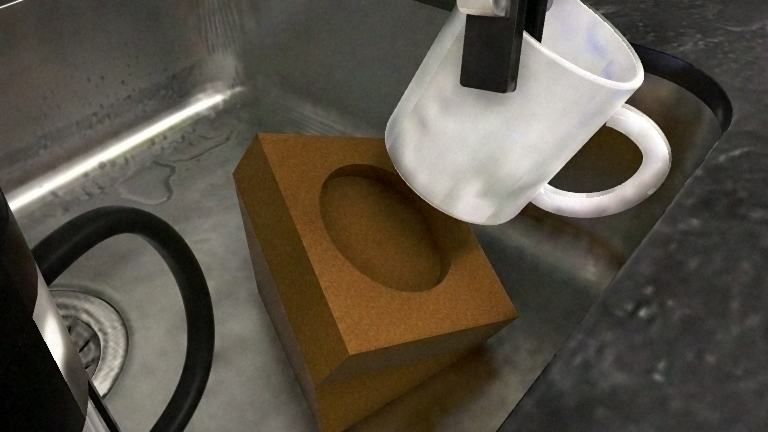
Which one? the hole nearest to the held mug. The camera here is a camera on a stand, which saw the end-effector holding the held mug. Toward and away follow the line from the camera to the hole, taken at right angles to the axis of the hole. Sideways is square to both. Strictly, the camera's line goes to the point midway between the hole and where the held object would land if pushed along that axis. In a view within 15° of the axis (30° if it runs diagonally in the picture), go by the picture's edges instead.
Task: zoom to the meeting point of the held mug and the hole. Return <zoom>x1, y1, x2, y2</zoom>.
<zoom>210, 0, 610, 400</zoom>
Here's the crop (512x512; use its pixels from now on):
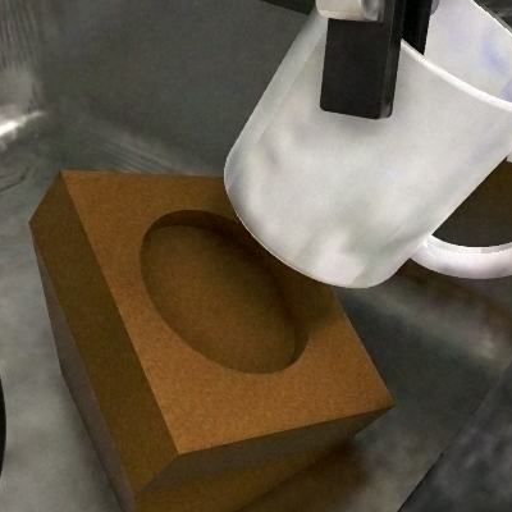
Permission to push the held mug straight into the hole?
No. Tilt the held mug's tail end 5° right, pivoting on its leading end. Shift the held mug 4 mm left and 19 mm toward the camera. Then push it straight in.
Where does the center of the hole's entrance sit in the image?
(228, 287)
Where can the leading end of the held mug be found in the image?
(309, 215)
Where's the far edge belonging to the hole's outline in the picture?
(268, 244)
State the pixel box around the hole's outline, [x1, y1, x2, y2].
[139, 209, 309, 373]
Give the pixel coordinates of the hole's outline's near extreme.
(180, 338)
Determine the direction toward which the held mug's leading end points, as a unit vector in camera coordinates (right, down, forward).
[-0.45, 0.64, 0.62]
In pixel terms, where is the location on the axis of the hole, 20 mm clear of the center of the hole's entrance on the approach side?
(255, 257)
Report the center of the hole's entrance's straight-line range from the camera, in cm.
33.6 cm
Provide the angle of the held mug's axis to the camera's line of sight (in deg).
58°
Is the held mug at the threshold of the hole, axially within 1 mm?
No
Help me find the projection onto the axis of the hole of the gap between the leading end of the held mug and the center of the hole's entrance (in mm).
38 mm
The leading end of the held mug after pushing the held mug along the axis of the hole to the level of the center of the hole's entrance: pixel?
(256, 272)
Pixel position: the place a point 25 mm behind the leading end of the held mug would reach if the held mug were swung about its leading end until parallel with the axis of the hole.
(348, 173)
